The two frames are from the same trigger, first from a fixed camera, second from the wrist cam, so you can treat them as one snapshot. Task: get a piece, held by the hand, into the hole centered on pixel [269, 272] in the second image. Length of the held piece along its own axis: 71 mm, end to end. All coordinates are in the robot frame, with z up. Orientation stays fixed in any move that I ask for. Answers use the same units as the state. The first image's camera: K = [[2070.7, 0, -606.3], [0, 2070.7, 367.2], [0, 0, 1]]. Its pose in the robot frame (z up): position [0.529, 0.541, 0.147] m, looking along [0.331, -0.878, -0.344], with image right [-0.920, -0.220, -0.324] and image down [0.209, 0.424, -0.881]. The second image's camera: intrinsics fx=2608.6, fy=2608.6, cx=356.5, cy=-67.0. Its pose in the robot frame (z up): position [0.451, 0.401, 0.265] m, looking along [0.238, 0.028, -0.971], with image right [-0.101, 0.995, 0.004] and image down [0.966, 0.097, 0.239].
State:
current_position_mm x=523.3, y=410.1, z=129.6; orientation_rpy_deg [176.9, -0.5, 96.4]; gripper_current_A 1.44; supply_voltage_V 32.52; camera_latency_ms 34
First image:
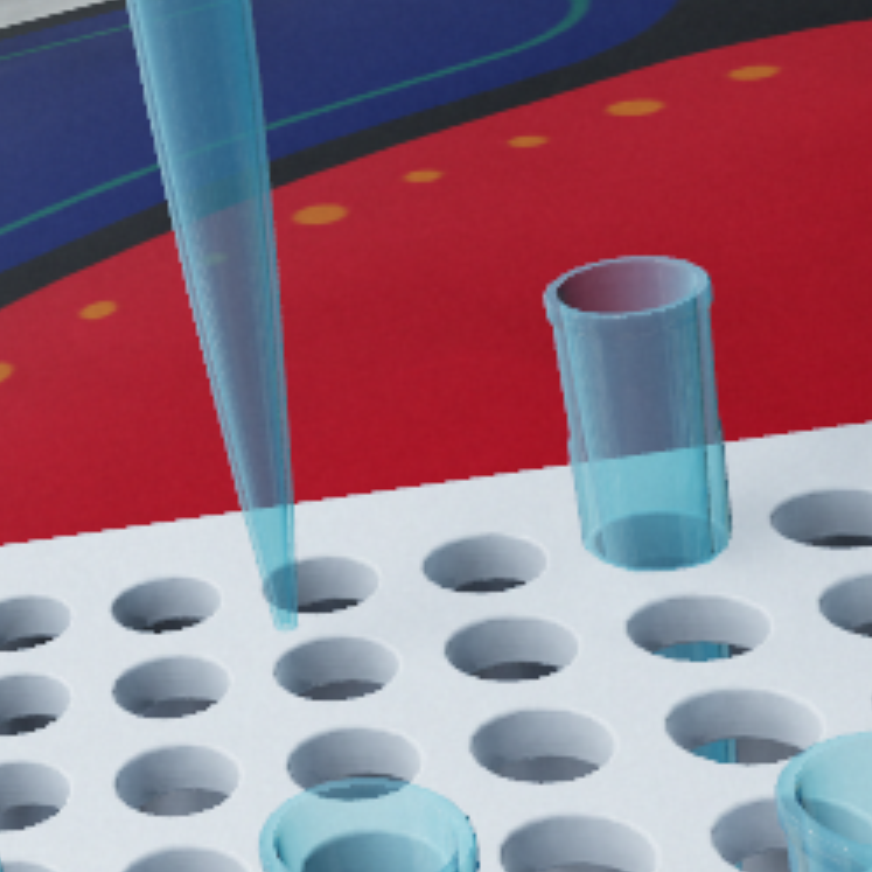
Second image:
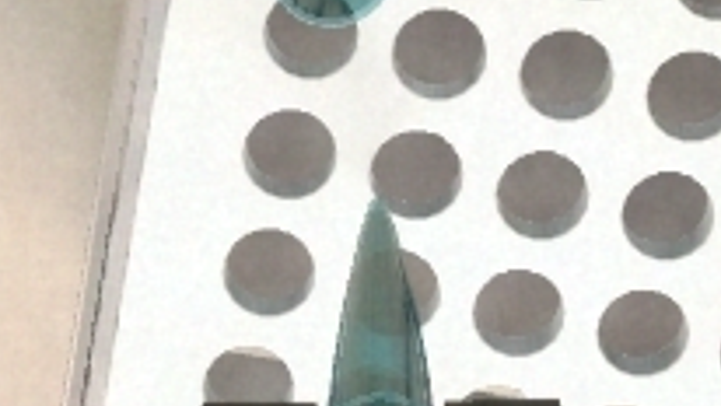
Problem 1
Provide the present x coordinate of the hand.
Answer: 523.3 mm

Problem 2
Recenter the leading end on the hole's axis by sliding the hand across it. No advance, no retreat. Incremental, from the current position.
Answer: x=7.3, y=-8.3, z=0.0

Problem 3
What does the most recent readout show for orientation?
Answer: [176.9, -0.5, 96.4]
